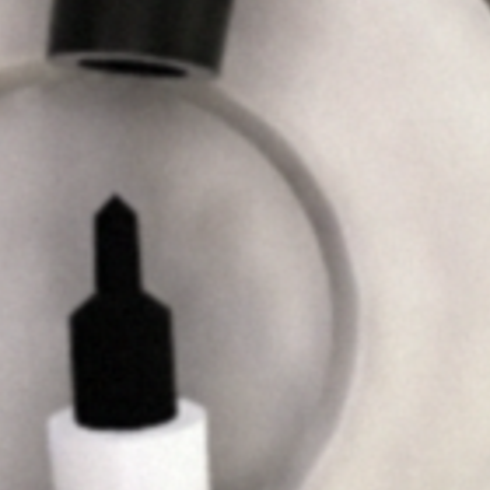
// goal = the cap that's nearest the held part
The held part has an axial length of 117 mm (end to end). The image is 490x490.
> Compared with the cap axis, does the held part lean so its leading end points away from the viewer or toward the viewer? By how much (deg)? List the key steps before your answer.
If it were straight, the held part would be seen about 92° from end-on
It's seen about 88° from end-on
Its rear end leans 92 - 88 = 4° toward the viewer, so its leading end points away from the viewer
Answer: 4 deg away
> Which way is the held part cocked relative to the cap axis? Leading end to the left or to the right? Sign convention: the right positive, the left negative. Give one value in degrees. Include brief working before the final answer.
Leading end at x=114, y=192
20 mm back along its center line: x=125, y=406
If it were straight, that would be at x=96, y=401
The difference has a component of 29.0 px to the right
At about 10.37 px/mm, that's 29.0 / 10.37 = 2.8 mm
Its rear end leans asin(2.8 / 20) = 8° that way, so its leading end points to the left
Answer: -8
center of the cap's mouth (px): x=132, y=67
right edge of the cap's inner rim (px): x=189, y=74
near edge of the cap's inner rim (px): x=133, y=59
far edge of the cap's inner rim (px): x=131, y=74
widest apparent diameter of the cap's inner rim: 114 px
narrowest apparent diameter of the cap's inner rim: 15 px
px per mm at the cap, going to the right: 10.8
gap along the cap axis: 12.0 mm
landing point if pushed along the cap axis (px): x=130, y=63
